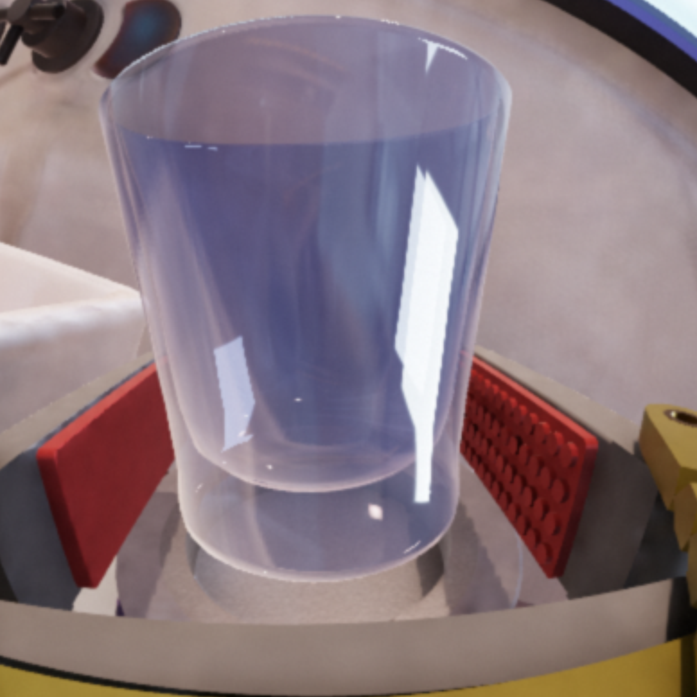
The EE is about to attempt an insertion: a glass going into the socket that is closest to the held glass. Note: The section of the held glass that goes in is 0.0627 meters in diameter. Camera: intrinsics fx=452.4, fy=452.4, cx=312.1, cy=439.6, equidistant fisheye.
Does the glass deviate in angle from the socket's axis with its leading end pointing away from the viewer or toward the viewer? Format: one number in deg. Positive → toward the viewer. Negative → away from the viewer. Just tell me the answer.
6.6
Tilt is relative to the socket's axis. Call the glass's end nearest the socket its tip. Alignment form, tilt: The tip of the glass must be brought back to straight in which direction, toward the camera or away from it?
The tip must be brought back 6.6° away from the camera.
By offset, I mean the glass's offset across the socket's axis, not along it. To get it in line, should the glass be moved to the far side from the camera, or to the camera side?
To the camera side, 1.2 mm.
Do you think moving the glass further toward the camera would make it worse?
No
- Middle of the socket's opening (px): [318, 524]
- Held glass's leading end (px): [318, 495]
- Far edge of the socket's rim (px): [316, 452]
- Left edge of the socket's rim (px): [188, 525]
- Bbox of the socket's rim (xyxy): [185, 452, 451, 635]
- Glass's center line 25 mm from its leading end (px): [315, 391]
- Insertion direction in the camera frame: [0.03, 0.85, 0.52]
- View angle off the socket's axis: 47.9°
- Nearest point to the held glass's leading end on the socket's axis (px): [317, 498]
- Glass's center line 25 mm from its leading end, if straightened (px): [315, 397]
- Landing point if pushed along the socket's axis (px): [319, 521]
